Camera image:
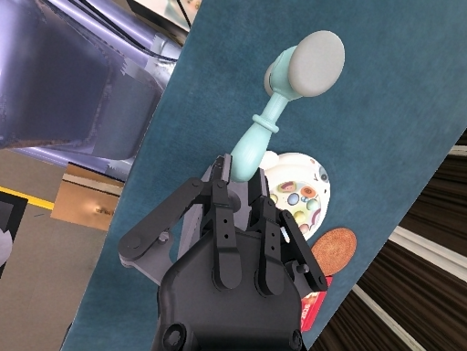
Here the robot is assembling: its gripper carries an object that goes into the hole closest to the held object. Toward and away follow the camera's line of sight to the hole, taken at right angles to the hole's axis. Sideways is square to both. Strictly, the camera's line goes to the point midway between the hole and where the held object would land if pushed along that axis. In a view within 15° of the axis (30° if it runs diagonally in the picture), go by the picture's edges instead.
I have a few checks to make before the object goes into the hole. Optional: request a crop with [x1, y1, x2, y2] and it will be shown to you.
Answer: [160, 90, 320, 250]
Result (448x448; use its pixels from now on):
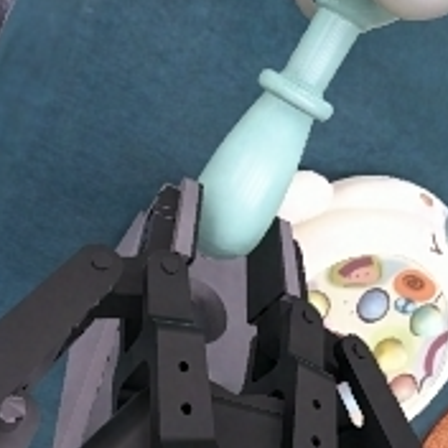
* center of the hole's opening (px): (194, 308)
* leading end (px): (204, 253)
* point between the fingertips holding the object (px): (225, 226)
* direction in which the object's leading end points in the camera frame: [-0.47, 0.81, 0.36]
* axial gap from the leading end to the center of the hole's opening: 34 mm
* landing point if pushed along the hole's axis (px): (167, 297)
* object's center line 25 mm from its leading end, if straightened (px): (239, 212)

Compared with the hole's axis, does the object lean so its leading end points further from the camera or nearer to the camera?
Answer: nearer

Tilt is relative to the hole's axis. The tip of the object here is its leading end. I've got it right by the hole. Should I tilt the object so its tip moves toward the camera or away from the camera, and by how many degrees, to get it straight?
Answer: Tip away from the camera, 17°
